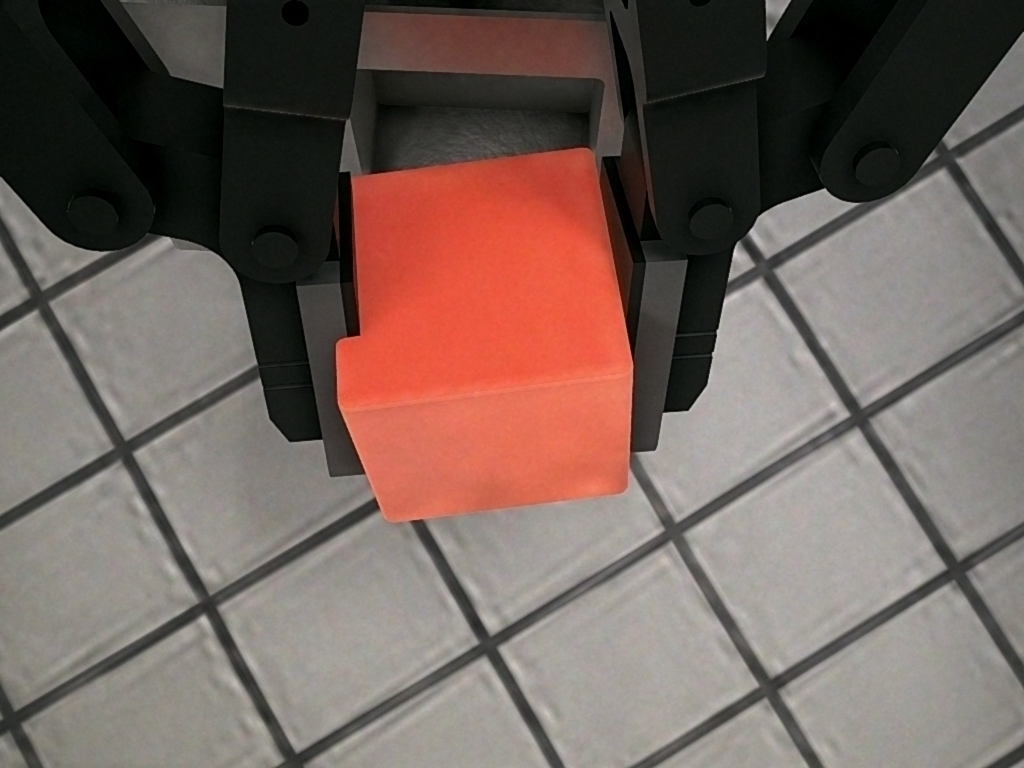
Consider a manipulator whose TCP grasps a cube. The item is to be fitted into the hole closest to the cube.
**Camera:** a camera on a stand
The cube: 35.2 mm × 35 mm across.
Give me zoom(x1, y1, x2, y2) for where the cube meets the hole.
zoom(190, 10, 760, 580)
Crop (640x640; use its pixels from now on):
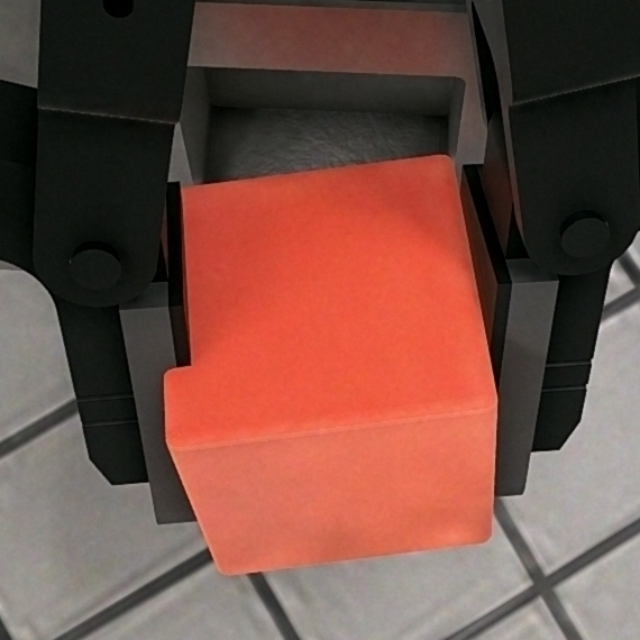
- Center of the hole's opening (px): (320, 152)
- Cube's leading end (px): (318, 257)
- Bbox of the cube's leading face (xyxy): [155, 147, 454, 348]
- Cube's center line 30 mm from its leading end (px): (340, 459)
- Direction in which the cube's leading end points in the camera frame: [-0.11, -0.86, 0.51]
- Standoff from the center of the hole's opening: 16 mm
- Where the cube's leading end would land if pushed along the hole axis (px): (324, 151)
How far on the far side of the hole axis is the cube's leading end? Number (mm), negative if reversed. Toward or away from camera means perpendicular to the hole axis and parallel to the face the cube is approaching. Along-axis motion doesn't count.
0
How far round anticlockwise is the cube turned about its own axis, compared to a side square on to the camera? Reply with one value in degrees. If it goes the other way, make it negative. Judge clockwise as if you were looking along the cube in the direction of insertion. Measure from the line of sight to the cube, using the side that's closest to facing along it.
2
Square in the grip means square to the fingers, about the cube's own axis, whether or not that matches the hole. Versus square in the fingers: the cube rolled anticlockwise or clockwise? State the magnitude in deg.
Anticlockwise, 6°
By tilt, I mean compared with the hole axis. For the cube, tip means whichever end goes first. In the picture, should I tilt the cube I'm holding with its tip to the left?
No
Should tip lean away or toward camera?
toward
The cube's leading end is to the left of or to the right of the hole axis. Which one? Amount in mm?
Right, 1 mm
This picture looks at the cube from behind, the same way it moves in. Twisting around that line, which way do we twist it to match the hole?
Clockwise.
